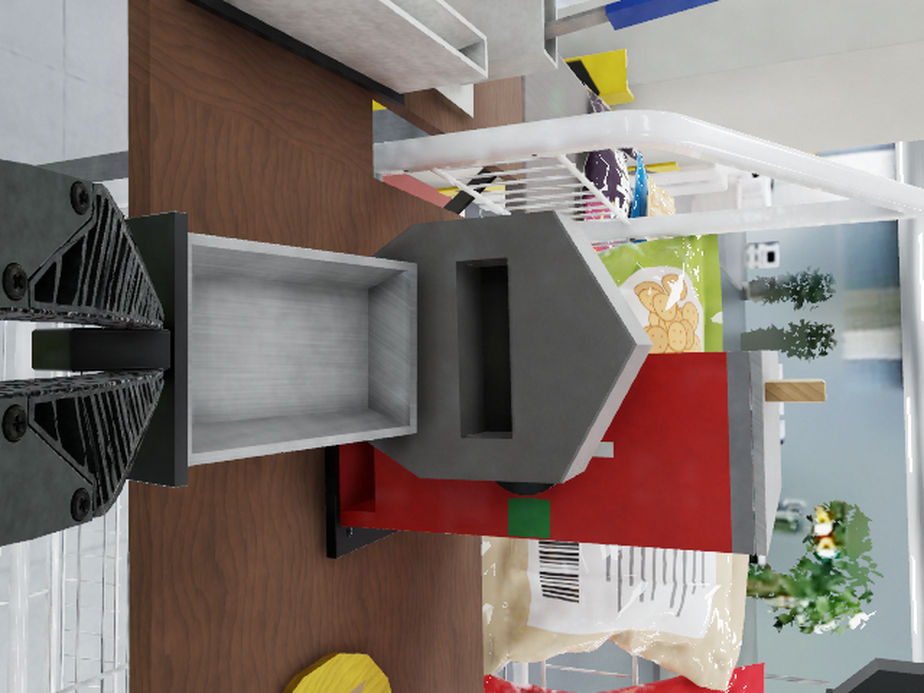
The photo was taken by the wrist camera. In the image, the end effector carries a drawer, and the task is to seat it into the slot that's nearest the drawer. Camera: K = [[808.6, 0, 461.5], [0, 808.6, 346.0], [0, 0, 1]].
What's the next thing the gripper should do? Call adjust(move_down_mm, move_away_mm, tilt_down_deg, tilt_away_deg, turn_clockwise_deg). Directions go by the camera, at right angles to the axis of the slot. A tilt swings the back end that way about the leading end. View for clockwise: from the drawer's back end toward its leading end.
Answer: adjust(0.5, -31.7, 0, -12, -2)
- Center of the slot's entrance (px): x=483, y=348
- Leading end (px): x=398, y=348
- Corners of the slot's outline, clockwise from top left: x=455, y=261, x=507, y=257, x=512, y=438, x=460, y=437
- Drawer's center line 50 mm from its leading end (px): x=295, y=348
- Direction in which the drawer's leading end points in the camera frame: [0.57, 0.00, 0.82]
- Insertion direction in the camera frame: [0.39, 0.00, 0.92]
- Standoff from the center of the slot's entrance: 3.1 mm
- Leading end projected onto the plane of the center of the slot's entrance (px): x=402, y=348
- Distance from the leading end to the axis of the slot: 31.7 mm
